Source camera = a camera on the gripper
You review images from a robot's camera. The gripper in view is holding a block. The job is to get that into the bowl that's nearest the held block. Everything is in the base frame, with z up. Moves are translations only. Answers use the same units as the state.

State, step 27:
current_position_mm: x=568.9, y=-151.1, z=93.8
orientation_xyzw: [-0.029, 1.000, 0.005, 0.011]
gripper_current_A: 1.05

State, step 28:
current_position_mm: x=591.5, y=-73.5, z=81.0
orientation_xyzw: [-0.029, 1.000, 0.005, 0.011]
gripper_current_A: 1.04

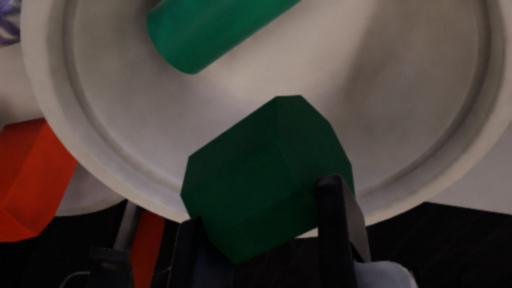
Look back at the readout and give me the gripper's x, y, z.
x=591.5, y=-73.5, z=81.0
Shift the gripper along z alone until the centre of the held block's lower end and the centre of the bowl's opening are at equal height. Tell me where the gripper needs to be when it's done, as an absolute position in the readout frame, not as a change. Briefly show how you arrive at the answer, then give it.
Now at x=591.5, y=-73.5, z=81.0
Move by x=0.0, y=0.0, z=-0.9
x: 591.5 + 0.0 = 591.5
y: -73.5 + 0.0 = -73.5
z: 81.0 - 0.9 = 80.1
=> x=591.5, y=-73.5, z=80.1
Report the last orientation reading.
[-0.029, 1.000, 0.005, 0.011]
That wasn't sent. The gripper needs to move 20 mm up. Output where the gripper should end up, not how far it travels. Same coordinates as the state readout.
x=591.5, y=-73.5, z=101.0
